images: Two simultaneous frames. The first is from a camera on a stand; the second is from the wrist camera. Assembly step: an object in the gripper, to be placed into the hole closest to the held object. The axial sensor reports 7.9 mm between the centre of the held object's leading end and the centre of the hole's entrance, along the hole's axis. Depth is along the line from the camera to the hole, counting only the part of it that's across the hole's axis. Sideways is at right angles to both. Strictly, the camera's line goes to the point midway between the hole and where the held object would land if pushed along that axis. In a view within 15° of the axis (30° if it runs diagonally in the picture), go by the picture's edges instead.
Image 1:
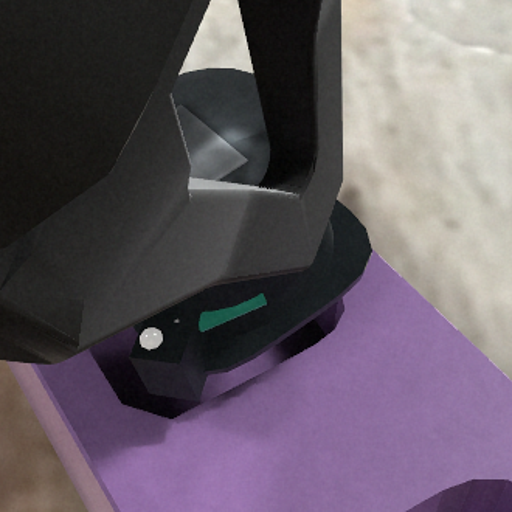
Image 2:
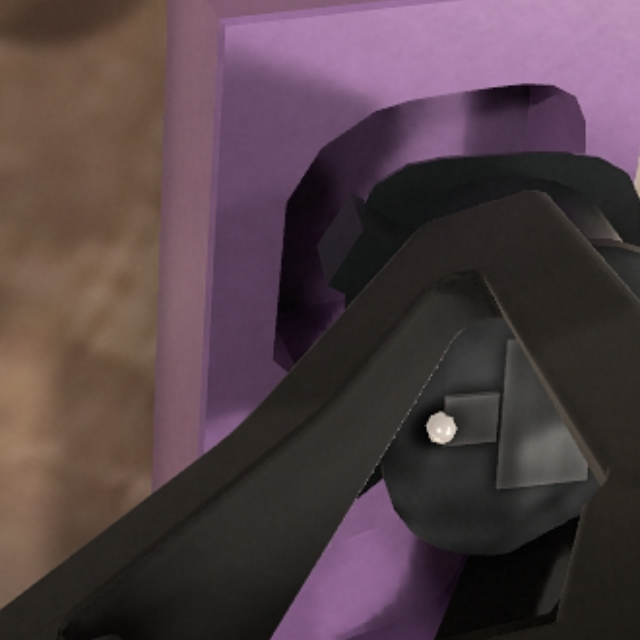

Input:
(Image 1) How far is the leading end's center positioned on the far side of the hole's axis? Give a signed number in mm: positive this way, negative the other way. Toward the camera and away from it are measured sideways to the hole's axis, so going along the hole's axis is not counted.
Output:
-2.3
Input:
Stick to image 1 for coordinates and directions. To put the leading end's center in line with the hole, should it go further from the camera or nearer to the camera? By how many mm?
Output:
2.3 mm further
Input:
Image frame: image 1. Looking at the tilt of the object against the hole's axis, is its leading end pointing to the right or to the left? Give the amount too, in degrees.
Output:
16° right
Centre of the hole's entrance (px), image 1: (192, 285)
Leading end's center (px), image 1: (216, 261)
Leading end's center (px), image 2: (477, 297)
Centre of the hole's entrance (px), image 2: (437, 232)
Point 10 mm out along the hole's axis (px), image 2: (475, 284)
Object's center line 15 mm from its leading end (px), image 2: (513, 374)
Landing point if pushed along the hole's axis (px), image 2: (447, 256)
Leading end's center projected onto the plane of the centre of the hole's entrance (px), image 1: (215, 296)
